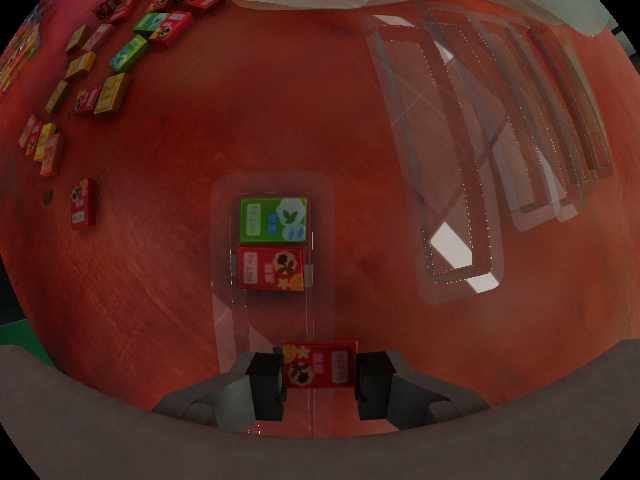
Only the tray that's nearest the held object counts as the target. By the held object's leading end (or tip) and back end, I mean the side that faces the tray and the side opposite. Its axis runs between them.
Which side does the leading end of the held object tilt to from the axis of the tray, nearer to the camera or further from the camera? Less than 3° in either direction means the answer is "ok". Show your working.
If it were straight, the held object would be seen about 28° from end-on
It's seen about 18° from end-on
Its back end leans 28 - 18 = 10° nearer to the camera, so its leading end points further from the camera
=> further
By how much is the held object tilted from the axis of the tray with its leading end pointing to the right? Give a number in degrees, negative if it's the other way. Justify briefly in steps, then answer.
Leading end at [321, 362]
10 mm back along its center line: [322, 371]
If it were straight, that would be at [323, 376]
The difference has a component of 1.3 px to the left
At about 3.15 px/mm, that's 1.3 / 3.15 = 0.4 mm
Its back end leans asin(0.4 / 10) = 2° that way, so its leading end points to the right
=> 2
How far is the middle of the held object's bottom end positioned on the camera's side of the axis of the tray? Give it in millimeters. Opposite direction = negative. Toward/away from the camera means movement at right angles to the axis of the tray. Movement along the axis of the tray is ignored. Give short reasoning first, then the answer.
Leading end at [321, 362], tray at [274, 358]
Gap along the axis ≈ 5.4 mm
Pushed straight in, it lands at [321, 355]
Its miss has a component of 8.0 px nearer to the camera
Scale that way ≈ 2.31 px/mm
Offset = 8.0 / 2.31 = 3.5 mm
=> 3.5
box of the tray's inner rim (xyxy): [231, 192, 314, 462]
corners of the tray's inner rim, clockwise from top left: [231, 194], [311, 192], [314, 462], [254, 459]
